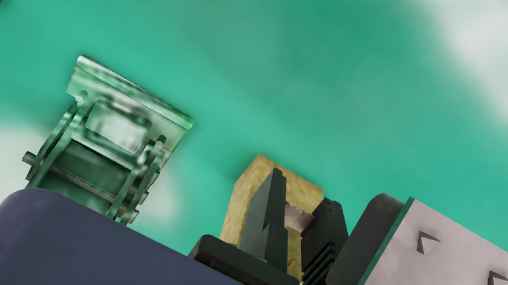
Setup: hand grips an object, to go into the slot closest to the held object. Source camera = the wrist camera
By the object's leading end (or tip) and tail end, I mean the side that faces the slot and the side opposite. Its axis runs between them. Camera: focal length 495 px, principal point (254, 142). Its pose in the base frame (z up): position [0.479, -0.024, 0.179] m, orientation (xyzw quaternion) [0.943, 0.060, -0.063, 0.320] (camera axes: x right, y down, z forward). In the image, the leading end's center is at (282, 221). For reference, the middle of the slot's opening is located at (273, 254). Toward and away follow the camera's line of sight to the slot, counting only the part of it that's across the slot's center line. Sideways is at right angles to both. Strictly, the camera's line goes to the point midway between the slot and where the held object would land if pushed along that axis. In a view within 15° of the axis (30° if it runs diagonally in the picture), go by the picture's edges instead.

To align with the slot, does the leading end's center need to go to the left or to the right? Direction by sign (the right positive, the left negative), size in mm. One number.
6.3
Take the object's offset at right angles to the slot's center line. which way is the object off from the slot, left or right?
left
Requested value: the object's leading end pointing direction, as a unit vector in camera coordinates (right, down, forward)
[-0.49, 0.64, 0.59]
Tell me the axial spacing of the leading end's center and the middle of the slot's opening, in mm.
17.7
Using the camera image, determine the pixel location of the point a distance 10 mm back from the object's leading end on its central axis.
(297, 206)
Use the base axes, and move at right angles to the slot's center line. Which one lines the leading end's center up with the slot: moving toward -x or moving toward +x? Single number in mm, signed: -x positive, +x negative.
-6.2
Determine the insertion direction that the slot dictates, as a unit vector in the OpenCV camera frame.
[-0.50, 0.64, 0.59]
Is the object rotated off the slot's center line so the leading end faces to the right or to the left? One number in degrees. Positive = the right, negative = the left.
0
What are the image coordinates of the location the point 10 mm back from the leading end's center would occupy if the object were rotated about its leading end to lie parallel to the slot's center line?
(297, 206)
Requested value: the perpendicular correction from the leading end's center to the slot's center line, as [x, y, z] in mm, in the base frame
[6.2, -3.0, 0.2]
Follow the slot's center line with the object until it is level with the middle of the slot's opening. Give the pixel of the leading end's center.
(258, 246)
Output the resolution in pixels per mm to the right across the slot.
2.6
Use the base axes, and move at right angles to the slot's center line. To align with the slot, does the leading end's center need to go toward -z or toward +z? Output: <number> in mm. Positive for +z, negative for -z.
0.2
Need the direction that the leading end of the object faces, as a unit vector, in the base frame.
[-0.44, -0.90, 0.00]
